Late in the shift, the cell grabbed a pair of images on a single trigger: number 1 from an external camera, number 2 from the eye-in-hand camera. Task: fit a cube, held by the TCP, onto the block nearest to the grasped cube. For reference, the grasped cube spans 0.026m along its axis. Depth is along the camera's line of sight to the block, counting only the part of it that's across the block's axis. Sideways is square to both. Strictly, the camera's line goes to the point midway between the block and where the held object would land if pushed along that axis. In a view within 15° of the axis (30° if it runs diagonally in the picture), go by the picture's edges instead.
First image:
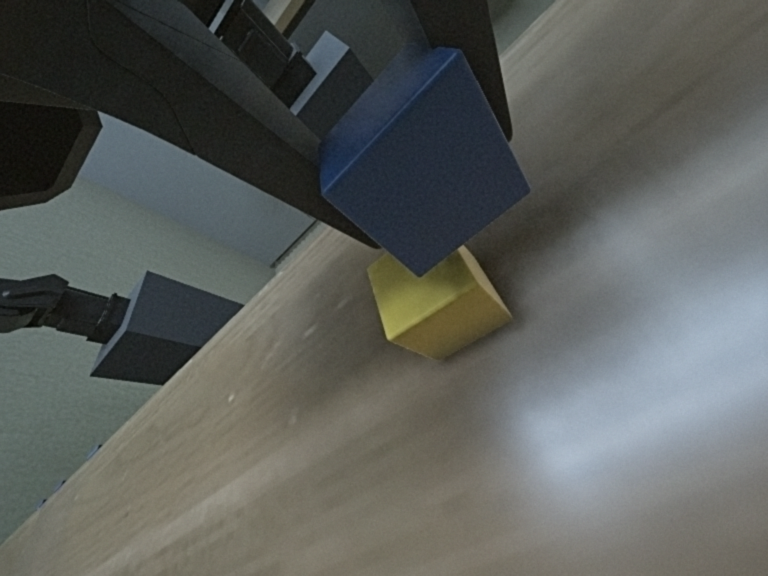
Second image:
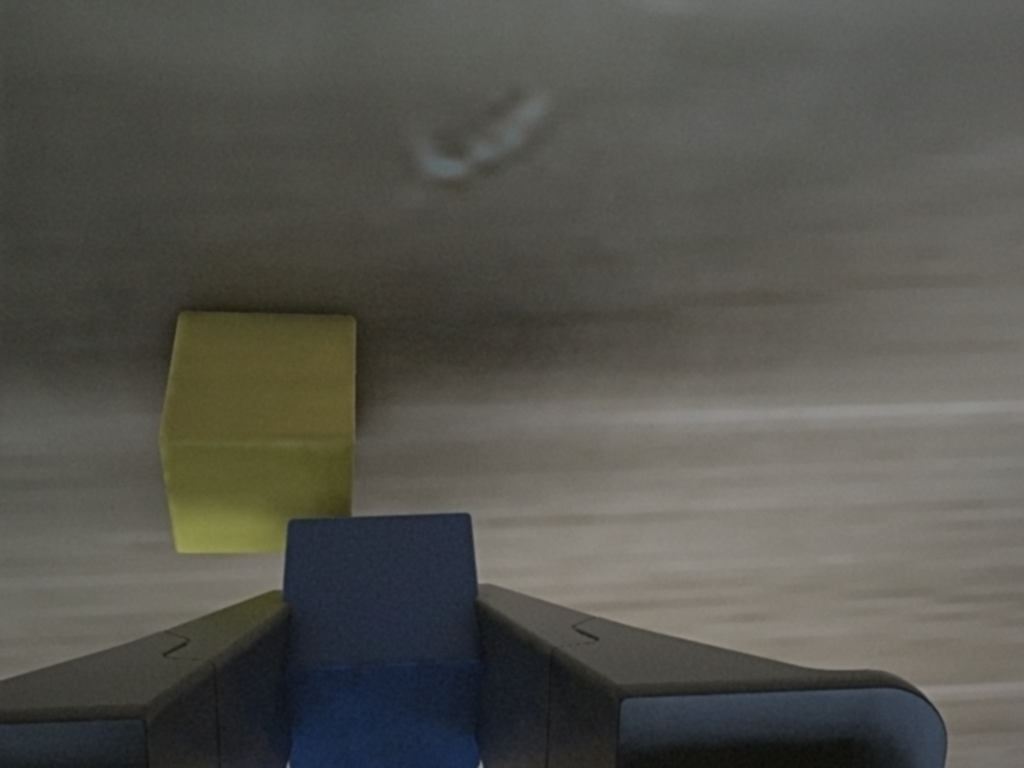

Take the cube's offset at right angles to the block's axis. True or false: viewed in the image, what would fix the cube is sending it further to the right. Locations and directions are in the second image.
False

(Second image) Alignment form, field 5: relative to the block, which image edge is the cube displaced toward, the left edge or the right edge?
Right edge

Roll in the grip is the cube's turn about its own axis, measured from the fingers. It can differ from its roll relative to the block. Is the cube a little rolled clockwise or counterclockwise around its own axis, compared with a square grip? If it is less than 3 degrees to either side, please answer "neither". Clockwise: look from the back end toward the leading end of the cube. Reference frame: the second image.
neither

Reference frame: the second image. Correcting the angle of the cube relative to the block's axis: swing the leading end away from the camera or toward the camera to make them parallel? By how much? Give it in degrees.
Toward, 8 degrees

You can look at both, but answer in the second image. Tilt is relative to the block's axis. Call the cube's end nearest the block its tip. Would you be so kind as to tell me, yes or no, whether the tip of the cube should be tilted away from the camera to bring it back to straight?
No

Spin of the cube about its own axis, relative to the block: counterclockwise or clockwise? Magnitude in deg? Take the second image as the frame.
Counterclockwise, 3 degrees

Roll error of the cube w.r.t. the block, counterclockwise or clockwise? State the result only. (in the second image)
Counterclockwise

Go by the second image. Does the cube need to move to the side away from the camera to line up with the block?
No
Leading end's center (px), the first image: [449, 210]
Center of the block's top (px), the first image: [411, 274]
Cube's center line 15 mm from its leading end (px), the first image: [408, 159]
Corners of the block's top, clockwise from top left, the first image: [364, 267], [435, 212], [478, 283], [386, 342]
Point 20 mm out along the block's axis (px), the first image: [362, 237]
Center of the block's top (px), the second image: [260, 502]
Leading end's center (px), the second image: [382, 572]
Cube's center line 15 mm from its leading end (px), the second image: [383, 654]
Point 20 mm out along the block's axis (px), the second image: [251, 617]
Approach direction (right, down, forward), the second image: [-0.09, -0.72, 0.68]
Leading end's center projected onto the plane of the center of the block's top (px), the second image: [381, 508]
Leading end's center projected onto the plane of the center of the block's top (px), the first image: [471, 236]

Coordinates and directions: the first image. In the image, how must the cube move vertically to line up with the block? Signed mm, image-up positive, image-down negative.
-17.1 mm
